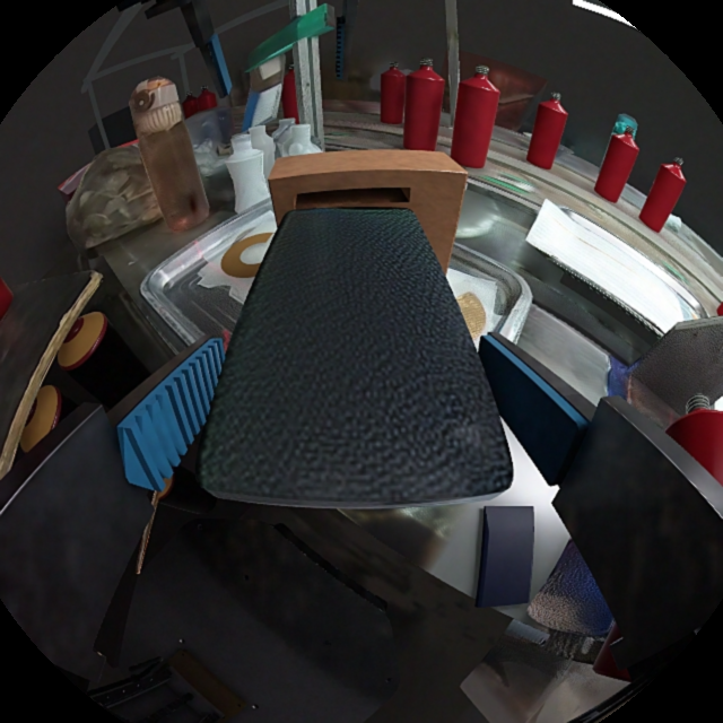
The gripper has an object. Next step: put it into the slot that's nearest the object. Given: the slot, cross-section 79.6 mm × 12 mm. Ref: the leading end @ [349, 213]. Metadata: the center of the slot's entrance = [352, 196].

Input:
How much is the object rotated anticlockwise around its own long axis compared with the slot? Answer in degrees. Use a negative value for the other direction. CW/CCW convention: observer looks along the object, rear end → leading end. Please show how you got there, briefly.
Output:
Across its leading end, its midline runs from [291, 215] to [407, 213]
Matched to the slot, that would run from [291, 216] to [407, 212]
So it's rolled about 1° clockwise
Answer: -1

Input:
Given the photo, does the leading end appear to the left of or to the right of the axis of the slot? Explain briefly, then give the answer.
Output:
Leading end at [349, 213], slot at [352, 196]
Gap along the axis ≈ 25.7 mm
Pushed straight in, it lands at [346, 196]
Its miss has a component of 6.2 px to the left
Scale that way ≈ 1.49 px/mm
Offset = 6.2 / 1.49 = 4.2 mm
Answer: left

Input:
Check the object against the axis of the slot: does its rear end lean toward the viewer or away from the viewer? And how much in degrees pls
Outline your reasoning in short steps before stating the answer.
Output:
Leading end at [349, 213]
50 mm back along its center line: [349, 252]
If it were straight, that would be at [358, 259]
The difference has a component of 8.6 px toward the viewer
At about 1.7 px/mm, that's 8.6 / 1.7 = 5.1 mm
Its rear end leans asin(5.1 / 50) = 6° that way, so its leading end points away from the viewer
Answer: 6 degrees toward

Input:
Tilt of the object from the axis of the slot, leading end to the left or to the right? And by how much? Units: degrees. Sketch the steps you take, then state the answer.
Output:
Leading end at [349, 213]
50 mm back along its center line: [349, 252]
If it were straight, that would be at [358, 259]
The difference has a component of 7.3 px to the left
At about 2.13 px/mm, that's 7.3 / 2.13 = 3.4 mm
Its rear end leans asin(3.4 / 50) = 4° that way, so its leading end points to the right
Answer: 4 degrees right

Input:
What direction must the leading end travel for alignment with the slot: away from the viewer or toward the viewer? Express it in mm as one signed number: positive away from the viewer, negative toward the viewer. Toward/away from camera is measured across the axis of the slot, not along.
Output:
0.9

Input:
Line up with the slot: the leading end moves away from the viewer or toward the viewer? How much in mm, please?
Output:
0.9 mm away
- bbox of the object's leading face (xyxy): [290, 207, 408, 222]
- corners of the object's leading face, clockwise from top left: [290, 209], [408, 207], [407, 220], [292, 222]
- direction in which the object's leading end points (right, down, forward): [-0.03, -0.77, 0.64]
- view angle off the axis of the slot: 24 degrees
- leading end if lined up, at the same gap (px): [356, 212]
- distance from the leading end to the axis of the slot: 4.3 mm
